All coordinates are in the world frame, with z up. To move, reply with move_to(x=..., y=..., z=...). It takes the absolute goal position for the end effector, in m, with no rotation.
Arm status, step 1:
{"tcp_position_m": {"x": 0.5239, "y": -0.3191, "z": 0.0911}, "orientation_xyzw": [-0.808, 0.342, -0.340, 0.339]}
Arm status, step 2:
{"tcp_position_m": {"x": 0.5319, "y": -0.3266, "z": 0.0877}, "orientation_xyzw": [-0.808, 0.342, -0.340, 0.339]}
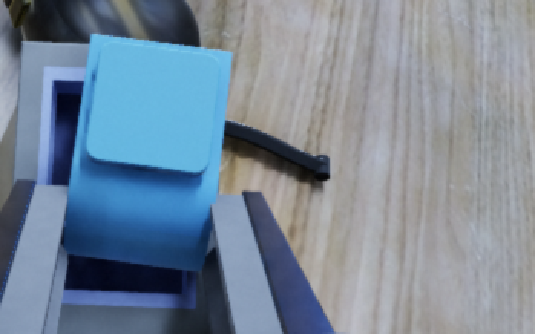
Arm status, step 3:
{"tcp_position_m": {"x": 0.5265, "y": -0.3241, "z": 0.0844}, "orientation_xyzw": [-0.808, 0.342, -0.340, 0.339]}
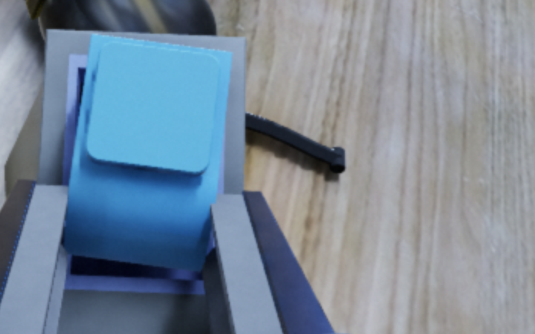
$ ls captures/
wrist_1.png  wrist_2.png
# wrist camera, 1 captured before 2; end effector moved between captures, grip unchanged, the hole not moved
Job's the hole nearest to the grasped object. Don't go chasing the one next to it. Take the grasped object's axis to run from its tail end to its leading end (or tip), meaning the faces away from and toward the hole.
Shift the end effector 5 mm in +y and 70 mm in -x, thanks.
move_to(x=0.4565, y=-0.3191, z=0.0844)
